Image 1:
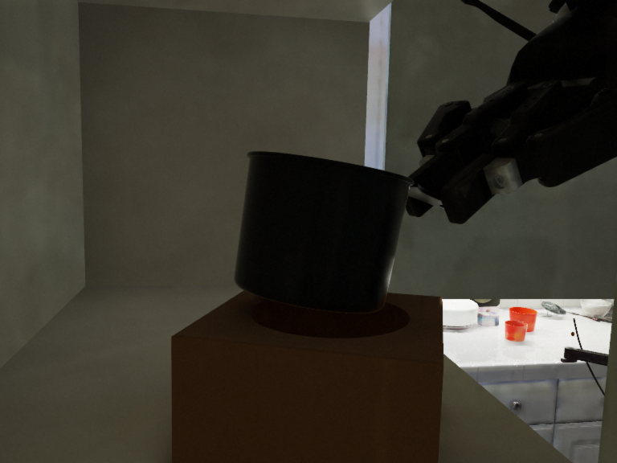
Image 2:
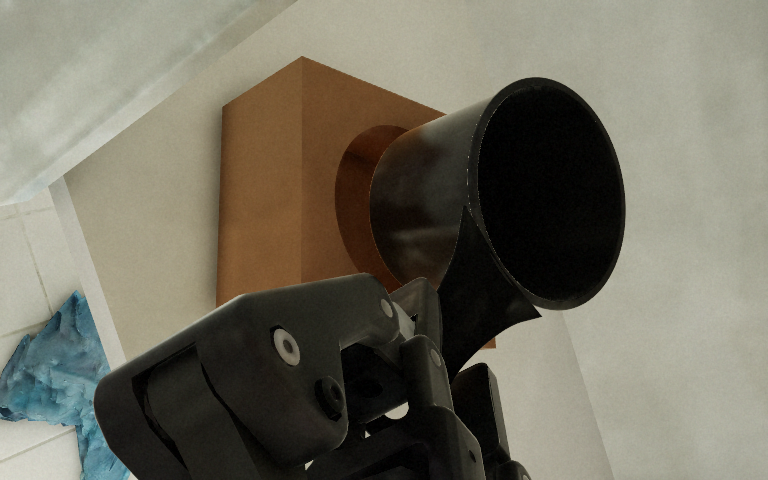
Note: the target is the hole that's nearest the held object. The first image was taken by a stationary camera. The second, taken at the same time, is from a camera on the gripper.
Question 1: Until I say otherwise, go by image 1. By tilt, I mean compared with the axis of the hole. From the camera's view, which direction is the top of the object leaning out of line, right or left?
Right

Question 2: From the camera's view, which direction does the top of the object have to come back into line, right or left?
Left

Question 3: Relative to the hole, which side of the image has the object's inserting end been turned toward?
Left

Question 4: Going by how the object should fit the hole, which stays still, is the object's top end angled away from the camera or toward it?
The top end is angled 5 degrees away from the camera.

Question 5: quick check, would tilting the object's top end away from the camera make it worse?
yes

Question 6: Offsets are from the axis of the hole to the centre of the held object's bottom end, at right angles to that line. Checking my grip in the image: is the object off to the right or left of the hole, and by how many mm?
Left, 10.1 mm

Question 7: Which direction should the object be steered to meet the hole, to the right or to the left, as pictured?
It should be steered to the right.

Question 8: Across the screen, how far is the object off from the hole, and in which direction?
10.1 mm to the left

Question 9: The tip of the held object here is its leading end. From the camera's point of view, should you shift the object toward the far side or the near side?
The near side
